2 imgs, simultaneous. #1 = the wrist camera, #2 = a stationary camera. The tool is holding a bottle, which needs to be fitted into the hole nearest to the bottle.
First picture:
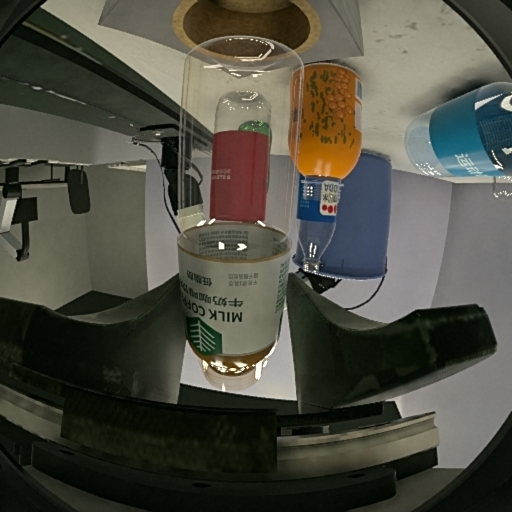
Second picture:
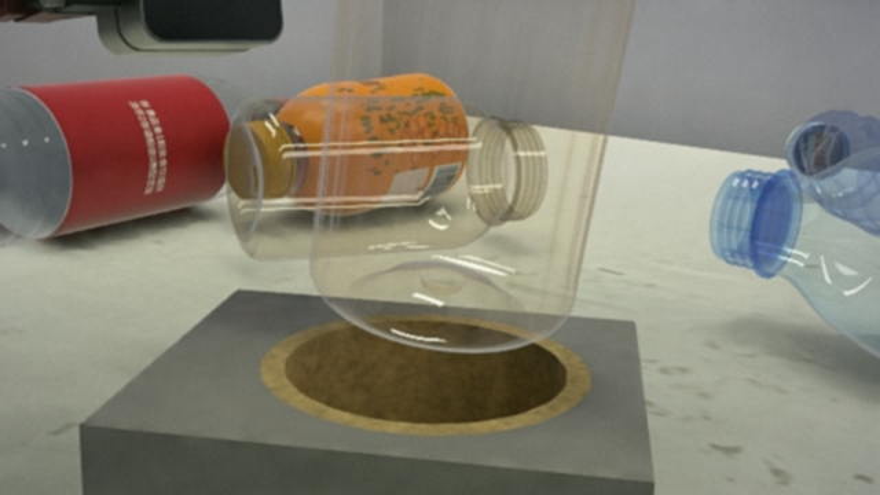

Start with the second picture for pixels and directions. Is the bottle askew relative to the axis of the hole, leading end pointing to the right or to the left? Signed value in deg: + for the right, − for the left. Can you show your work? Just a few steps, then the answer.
Leading end at (438, 305)
50 mm back along its center line: (478, 46)
If it were straight, that would be at (448, 39)
The difference has a component of 29.4 px to the right
At about 5.65 px/mm, that's 29.4 / 5.65 = 5.2 mm
Its rear end leans asin(5.2 / 50) = 6° that way, so its leading end points to the left
Answer: -6
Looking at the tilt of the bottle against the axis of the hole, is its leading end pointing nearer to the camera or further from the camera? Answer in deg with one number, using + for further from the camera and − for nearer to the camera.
+6
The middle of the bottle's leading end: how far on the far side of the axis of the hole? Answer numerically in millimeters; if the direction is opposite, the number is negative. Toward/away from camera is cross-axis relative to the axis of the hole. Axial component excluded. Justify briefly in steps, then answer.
The second picture: leading end at (438, 305), hole at (426, 365)
The first picture: leading end at (244, 54), hole at (246, 29)
Let g be the gap along the axis, d the offset away from the second picture's camera, and s the offset to the right in the second picture
s ≈ 1.9 mm
In the second picture it looks 11.5 mm out along the axis: 0.93 g + 0.36 d = 11.5
In the first picture it looks 11.7 mm out along the axis: 0.8 g - 0.45 d + 0.39 s = 11.7
Solving: g = 12.9 mm, d = -1.4 mm
Answer: -1.4
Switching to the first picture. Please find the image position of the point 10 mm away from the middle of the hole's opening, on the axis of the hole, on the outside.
(244, 46)
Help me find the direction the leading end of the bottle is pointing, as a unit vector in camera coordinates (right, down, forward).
[0.06, -0.92, -0.38]
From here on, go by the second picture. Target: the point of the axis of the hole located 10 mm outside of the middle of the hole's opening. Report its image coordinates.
(428, 317)
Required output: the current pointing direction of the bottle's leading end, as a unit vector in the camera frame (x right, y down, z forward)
[-0.14, 0.93, 0.35]
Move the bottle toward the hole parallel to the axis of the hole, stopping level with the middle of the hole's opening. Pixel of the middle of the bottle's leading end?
(435, 368)
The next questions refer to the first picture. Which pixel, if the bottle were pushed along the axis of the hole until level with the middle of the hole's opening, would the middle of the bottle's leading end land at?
(246, 32)
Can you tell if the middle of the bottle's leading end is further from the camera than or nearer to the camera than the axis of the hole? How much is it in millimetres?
2.4 mm further
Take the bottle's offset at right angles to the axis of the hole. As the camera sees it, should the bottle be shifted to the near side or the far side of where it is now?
the near side
